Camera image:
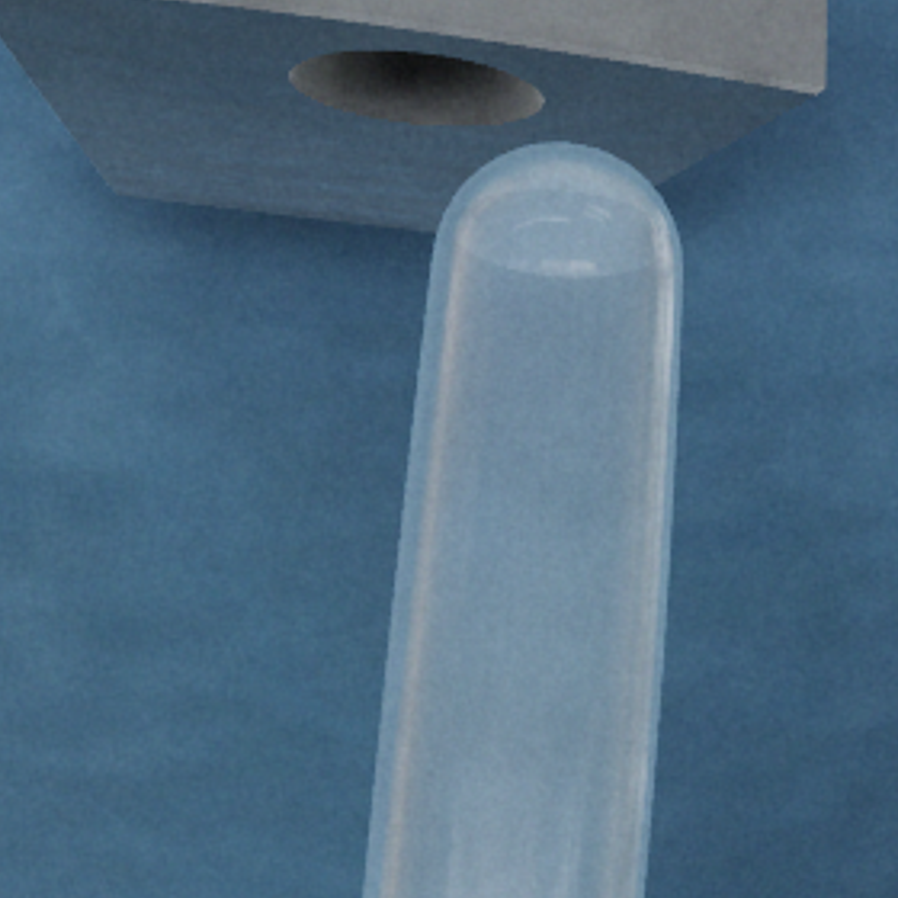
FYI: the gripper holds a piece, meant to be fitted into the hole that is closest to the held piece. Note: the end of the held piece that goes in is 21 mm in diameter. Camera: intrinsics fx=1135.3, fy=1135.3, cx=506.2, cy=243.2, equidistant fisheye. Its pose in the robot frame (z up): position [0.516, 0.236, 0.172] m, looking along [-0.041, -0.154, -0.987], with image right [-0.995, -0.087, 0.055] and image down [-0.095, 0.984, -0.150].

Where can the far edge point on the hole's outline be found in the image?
(420,124)
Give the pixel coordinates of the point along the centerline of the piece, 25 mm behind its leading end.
(543,436)
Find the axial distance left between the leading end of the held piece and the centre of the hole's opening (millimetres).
3.7 mm
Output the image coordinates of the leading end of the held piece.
(565,155)
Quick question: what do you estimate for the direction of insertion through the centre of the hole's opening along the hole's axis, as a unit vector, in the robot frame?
[0.00, -1.00, 0.00]
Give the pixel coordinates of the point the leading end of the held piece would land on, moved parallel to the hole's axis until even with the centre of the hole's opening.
(569,115)
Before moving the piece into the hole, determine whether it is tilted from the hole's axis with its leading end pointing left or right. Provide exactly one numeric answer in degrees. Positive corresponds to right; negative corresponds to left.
1
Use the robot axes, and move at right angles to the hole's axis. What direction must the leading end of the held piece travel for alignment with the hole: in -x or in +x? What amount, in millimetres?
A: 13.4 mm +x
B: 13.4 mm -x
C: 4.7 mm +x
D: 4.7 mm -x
A
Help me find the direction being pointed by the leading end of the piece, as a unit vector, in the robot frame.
[-0.02, -0.97, -0.23]
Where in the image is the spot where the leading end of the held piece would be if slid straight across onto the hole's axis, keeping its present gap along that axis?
(411,133)
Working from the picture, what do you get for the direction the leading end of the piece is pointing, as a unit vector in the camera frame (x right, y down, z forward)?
[0.09, -0.92, 0.38]
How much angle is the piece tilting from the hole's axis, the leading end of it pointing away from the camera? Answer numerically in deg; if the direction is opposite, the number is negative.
13
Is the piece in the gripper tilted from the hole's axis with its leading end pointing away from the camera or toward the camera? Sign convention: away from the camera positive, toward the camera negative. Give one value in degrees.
13
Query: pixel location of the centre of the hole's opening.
(416,92)
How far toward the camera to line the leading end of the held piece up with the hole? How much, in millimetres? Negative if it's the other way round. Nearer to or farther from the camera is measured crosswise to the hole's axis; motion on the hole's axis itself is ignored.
2.9
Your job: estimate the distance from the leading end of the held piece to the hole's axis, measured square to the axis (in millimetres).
13.7 mm
